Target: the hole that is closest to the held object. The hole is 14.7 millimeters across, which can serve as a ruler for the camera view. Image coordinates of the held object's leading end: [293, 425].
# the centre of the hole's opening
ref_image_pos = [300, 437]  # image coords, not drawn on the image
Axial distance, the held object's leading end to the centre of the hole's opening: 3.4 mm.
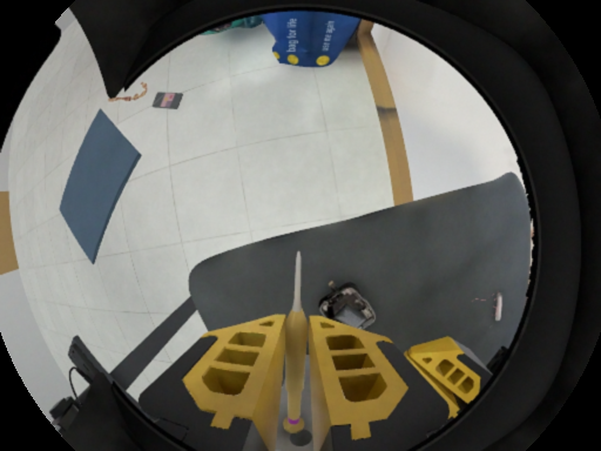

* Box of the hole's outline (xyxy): [289, 429, 312, 446]
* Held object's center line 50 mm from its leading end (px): [294, 386]
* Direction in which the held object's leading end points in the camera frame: [-0.03, 0.98, 0.19]
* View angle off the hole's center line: 29°
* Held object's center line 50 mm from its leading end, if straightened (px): [279, 382]
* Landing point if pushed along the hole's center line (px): [294, 427]
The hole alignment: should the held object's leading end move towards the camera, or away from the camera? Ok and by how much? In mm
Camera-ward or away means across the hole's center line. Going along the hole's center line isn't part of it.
Towards, 10 mm
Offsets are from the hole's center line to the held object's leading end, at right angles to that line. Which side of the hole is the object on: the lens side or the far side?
the far side
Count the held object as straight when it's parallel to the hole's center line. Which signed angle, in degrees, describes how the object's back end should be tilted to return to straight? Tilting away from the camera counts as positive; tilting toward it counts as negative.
+6°
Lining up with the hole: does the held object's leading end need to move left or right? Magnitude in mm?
Right, 2 mm
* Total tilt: 11°
